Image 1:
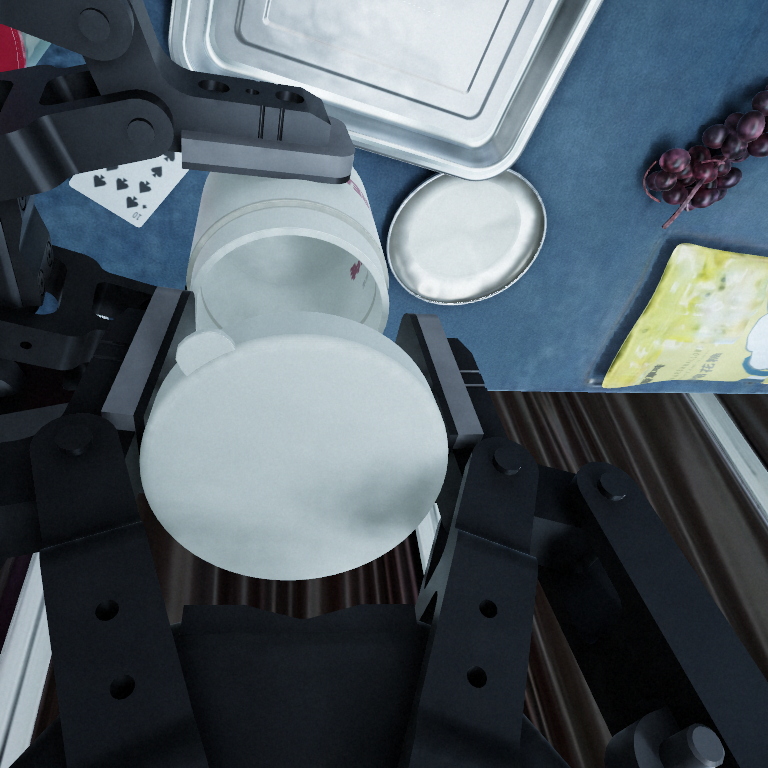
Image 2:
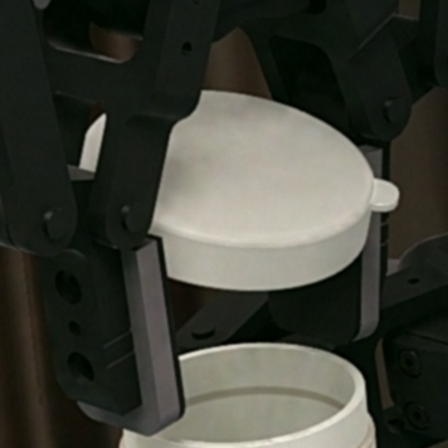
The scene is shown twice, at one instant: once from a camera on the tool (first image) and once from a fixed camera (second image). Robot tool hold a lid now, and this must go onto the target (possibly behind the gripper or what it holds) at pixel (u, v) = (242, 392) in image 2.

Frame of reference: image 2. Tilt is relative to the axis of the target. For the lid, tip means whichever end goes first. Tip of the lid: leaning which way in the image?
Left
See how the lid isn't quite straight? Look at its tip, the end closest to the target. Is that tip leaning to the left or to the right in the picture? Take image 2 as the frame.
Left
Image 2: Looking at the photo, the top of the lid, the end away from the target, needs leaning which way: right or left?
left
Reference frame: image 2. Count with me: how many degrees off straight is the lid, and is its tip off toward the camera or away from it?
10 degrees, away from the camera.
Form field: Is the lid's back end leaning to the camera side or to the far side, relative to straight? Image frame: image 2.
The back end leans 10° to the camera side.
